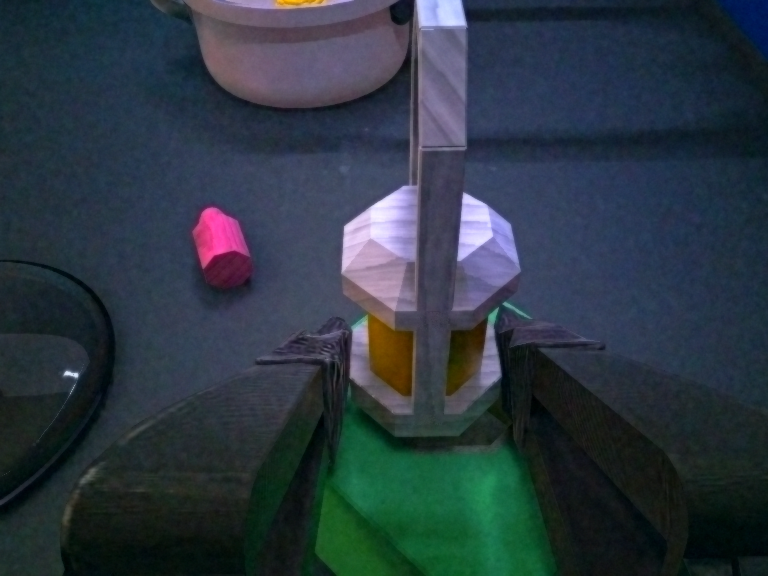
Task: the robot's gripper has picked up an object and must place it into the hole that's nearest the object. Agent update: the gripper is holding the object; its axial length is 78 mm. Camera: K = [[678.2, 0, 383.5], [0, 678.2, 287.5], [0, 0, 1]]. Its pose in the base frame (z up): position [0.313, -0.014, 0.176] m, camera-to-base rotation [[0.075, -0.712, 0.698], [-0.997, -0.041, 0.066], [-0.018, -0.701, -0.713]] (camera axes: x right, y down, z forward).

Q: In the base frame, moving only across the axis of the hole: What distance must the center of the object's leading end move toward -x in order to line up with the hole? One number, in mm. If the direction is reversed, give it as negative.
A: -6.6
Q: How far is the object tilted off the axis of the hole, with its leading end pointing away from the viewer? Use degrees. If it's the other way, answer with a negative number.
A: -1
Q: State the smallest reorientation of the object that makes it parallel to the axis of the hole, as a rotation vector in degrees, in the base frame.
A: [0, -1, 0]
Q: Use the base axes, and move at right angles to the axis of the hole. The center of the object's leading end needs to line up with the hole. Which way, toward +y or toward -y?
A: -y
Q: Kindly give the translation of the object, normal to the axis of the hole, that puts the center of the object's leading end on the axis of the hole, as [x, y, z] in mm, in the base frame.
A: [6.6, -5.7, 0.0]
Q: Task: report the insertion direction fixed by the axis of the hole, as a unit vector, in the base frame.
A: [0.00, 0.00, -1.00]
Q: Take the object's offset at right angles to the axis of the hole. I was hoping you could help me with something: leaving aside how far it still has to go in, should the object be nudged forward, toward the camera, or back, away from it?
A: back
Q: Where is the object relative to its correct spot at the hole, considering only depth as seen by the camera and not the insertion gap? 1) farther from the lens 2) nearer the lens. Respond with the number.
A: 2
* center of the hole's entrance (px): [448, 376]
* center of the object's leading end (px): [423, 376]
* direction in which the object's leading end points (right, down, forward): [0.01, 0.71, 0.70]
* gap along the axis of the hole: 8.4 mm
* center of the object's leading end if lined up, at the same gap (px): [450, 353]
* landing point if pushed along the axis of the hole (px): [422, 399]
